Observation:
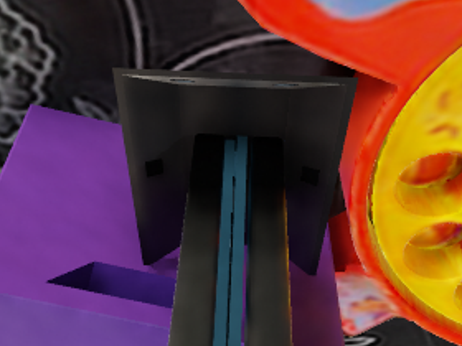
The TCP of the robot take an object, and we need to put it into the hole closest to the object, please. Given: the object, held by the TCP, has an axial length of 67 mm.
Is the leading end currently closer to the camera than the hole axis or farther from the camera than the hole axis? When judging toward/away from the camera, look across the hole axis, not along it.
farther
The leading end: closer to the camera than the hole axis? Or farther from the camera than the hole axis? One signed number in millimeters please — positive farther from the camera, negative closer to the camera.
13
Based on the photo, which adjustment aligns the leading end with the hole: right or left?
left
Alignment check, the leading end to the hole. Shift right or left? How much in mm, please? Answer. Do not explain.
left, 18 mm
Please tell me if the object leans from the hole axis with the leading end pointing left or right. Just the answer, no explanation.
right
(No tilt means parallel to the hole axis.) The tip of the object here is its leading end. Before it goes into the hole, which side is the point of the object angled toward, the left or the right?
It's angled toward the right.
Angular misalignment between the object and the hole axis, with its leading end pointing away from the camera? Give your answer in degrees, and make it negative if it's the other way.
15
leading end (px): [229, 255]
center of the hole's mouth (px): [136, 285]
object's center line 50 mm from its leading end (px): [233, 120]
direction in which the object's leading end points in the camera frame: [0.03, 0.68, 0.73]
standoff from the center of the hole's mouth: 7 mm
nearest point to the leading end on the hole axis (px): [142, 266]
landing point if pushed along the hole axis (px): [222, 273]
